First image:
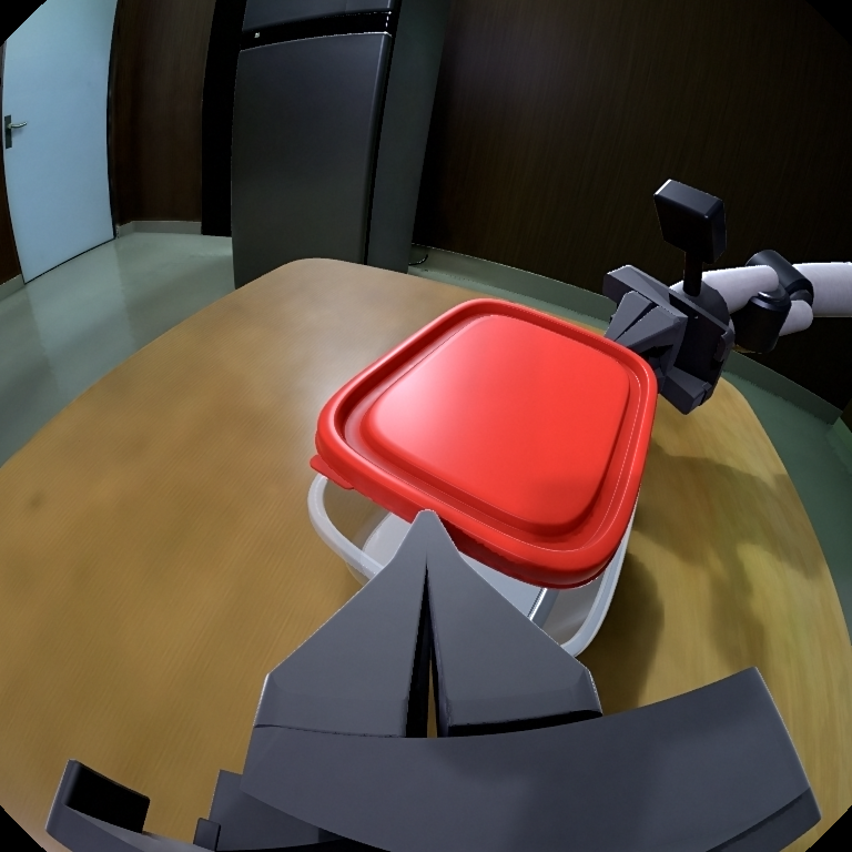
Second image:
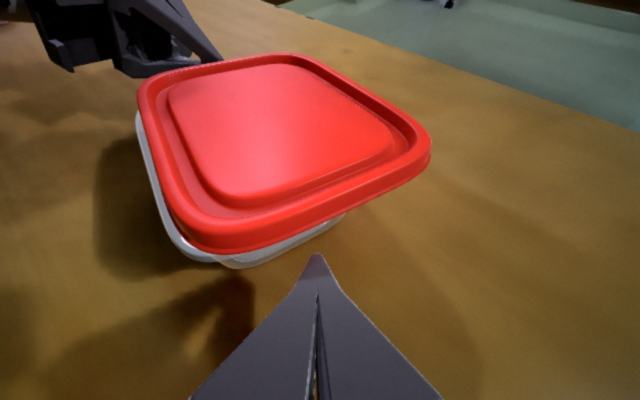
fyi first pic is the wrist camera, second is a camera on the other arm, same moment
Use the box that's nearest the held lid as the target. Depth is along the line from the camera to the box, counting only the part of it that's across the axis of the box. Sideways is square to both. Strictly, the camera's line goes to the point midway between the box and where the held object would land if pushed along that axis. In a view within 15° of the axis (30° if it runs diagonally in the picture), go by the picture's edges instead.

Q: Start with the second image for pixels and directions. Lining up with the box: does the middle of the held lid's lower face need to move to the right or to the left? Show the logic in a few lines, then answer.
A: Lower end at (269, 119), box at (246, 133)
Gap along the axis ≈ 17.1 mm
Pushed straight on, it lands at (272, 143)
Its miss has a component of 24.4 px to the right
Scale that way ≈ 1.64 px/mm
Offset = 24.4 / 1.64 = 14.9 mm
So: left

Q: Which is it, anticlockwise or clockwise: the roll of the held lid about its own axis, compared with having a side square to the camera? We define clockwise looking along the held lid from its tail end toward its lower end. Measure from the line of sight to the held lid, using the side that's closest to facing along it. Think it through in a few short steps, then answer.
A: Across its lower end, its midline runs from (150, 151) to (355, 95)
Square to the camera, that would run from (152, 129) to (372, 110)
So it's rolled about 20° anticlockwise
So: anticlockwise

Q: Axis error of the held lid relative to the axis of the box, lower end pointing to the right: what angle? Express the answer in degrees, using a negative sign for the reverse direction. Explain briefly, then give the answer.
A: Lower end at (269, 119)
10 mm back along its center line: (266, 102)
If it were straight, that would be at (266, 103)
The difference has a component of 0.5 px to the right
At about 1.91 px/mm, that's 0.5 / 1.91 = 0.3 mm
Its tail end leans asin(0.3 / 10) = 2° that way, so its lower end points to the left
So: -2

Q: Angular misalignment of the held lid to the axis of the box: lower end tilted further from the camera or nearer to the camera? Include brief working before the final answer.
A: Lower end at (269, 119)
10 mm back along its center line: (266, 102)
If it were straight, that would be at (266, 103)
The difference has a component of 1.0 px further from the camera
At about 1.06 px/mm, that's 1.0 / 1.06 = 0.9 mm
Its tail end leans asin(0.9 / 10) = 5° that way, so its lower end points nearer to the camera
So: nearer

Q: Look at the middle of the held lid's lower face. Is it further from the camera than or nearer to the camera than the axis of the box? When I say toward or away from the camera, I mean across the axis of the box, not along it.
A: nearer

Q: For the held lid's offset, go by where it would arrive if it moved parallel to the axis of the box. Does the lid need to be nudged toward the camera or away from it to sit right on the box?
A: Away from it
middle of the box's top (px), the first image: (511, 463)
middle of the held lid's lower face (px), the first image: (516, 402)
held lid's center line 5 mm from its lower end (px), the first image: (519, 393)
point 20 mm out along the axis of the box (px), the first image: (526, 428)
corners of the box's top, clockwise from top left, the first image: (273, 500), (469, 346), (649, 435), (581, 694)
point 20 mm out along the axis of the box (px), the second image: (238, 104)
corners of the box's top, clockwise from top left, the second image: (125, 102), (278, 63), (398, 173), (177, 281)
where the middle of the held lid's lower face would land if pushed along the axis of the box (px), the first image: (505, 431)
